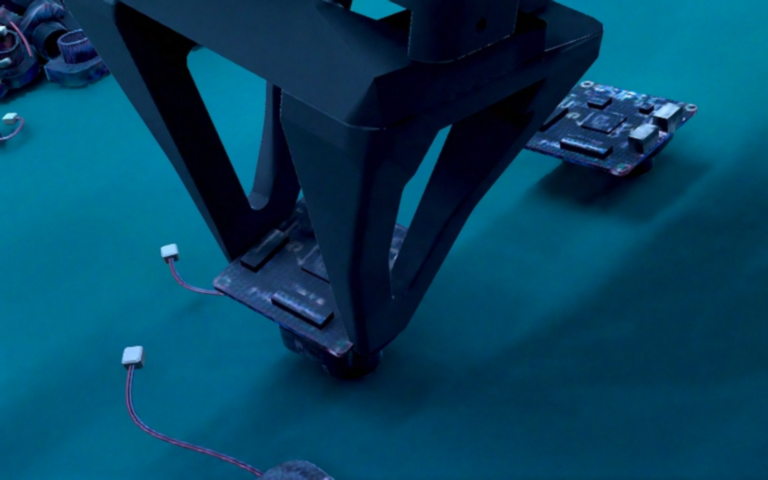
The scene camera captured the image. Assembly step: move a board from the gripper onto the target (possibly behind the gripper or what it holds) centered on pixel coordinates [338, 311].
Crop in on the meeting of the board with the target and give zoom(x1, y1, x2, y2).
zoom(140, 130, 480, 470)
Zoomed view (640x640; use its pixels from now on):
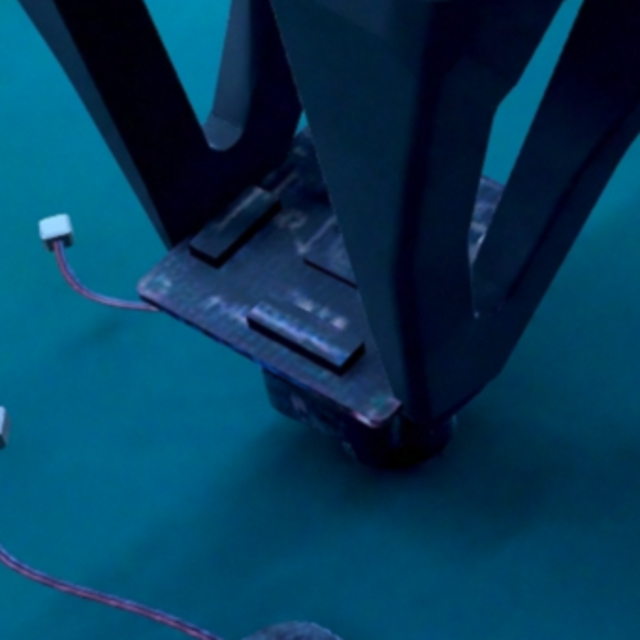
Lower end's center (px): (355, 263)
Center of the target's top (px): (373, 341)
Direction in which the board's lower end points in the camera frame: [0.08, 0.70, 0.71]
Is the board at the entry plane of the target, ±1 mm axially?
No
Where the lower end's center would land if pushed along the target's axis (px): (373, 343)
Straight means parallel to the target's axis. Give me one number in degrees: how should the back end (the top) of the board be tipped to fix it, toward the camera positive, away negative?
-13°
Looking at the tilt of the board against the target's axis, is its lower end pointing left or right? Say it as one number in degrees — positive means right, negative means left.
-2
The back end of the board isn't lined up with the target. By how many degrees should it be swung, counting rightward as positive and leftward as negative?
-2°
